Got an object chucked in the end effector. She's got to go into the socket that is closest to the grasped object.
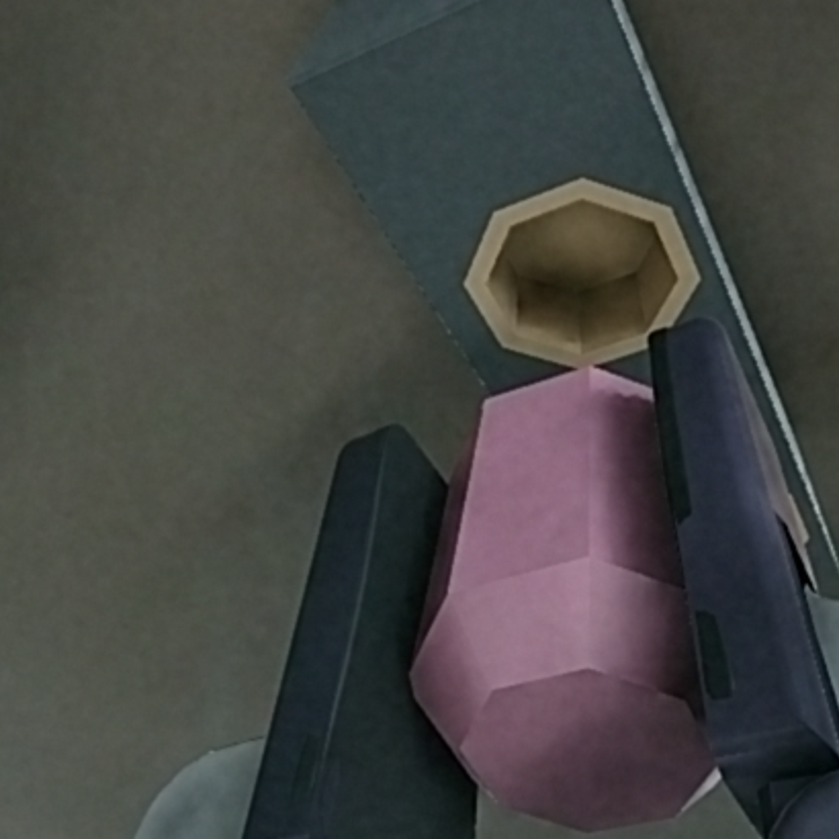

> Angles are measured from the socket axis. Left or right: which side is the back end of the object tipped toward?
Left
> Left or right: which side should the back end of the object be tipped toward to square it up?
Right
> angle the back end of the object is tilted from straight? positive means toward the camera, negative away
+9°
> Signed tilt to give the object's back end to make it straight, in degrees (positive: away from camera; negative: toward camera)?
+9°
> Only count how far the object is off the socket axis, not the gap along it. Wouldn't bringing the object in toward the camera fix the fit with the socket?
No
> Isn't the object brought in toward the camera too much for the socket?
Yes
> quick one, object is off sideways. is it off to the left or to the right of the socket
to the left
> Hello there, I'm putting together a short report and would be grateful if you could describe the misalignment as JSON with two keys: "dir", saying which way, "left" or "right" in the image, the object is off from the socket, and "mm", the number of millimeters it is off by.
{"dir": "left", "mm": 1.1}
